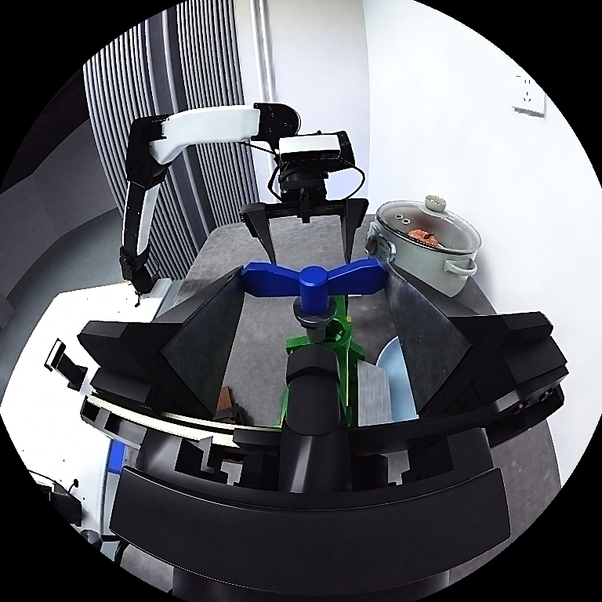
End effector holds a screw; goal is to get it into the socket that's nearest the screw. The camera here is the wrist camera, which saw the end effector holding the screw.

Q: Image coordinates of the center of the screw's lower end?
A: (315, 336)
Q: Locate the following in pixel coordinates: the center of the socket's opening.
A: (329, 329)
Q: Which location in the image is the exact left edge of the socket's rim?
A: (314, 329)
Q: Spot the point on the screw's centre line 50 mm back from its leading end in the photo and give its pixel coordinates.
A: (313, 277)
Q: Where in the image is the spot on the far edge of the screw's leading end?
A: (316, 329)
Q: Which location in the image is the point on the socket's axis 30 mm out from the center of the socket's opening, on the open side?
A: (330, 297)
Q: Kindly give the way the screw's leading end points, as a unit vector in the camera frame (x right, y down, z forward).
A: [0.07, 0.69, 0.72]
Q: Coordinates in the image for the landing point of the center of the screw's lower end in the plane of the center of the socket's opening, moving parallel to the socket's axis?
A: (316, 337)
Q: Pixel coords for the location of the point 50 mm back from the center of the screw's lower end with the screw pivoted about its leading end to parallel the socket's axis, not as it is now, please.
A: (313, 276)
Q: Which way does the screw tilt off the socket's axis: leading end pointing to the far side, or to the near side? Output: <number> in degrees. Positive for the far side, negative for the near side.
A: +1
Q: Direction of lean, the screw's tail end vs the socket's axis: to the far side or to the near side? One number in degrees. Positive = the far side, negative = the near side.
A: -1
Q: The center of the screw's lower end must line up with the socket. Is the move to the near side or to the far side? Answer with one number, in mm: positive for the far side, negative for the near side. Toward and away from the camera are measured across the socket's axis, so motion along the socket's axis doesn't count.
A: +6.3
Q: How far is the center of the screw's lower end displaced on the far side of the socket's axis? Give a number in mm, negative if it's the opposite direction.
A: -6.3
